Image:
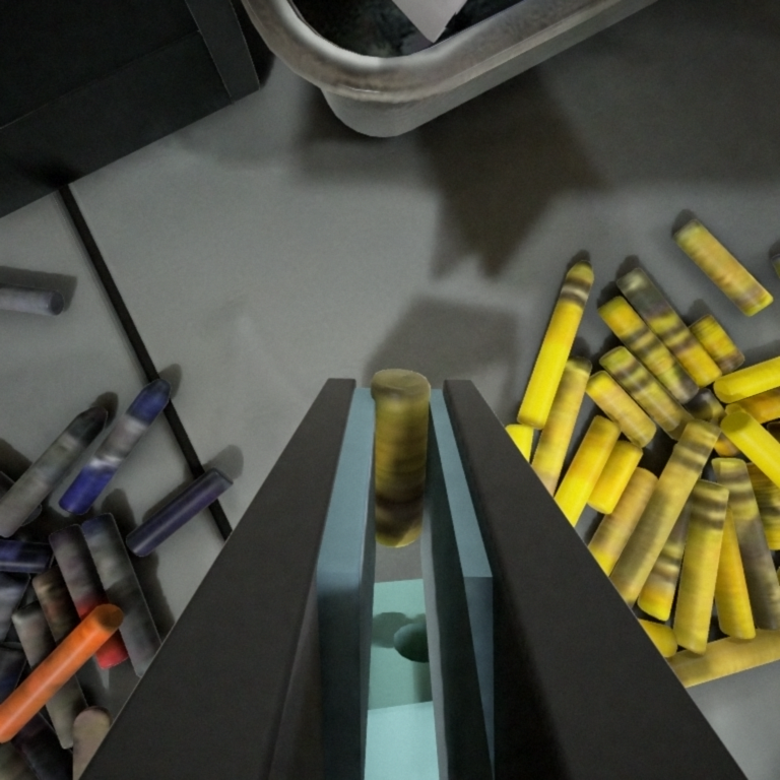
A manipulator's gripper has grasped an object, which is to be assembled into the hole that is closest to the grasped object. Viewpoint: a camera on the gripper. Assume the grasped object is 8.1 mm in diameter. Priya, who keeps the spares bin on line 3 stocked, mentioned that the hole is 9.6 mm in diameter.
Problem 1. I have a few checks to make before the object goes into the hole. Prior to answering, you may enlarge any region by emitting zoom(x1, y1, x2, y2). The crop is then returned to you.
zoom(180, 340, 620, 780)
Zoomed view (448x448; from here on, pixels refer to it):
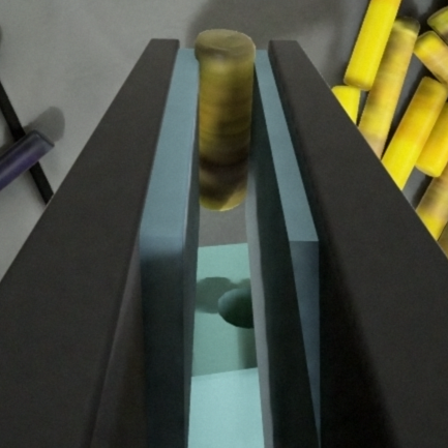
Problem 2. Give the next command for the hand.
Tilt the object's rear end 14.8 degrees away from the camera, pivoting on its leading end. Move the object 4.7 mm right and 0.6 mm away from the camera. Then slide it straight in.
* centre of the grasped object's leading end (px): (221, 198)
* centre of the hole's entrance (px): (246, 307)
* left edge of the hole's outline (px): (216, 305)
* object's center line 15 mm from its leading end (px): (223, 116)
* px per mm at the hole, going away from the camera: 4.2
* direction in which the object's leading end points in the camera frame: [-0.02, 0.91, 0.42]
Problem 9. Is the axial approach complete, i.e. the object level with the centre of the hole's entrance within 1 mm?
no
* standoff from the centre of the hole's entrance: 19.0 mm
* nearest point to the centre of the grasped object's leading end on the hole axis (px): (251, 198)
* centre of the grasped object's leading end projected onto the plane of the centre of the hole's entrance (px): (217, 307)
